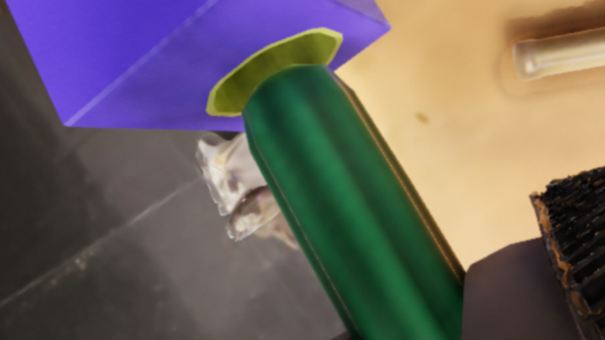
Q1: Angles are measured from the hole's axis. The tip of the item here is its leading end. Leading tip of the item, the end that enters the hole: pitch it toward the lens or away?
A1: Away

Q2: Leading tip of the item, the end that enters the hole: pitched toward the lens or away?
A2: Toward the lens

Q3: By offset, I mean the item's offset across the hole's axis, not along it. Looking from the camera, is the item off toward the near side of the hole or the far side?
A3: Near side
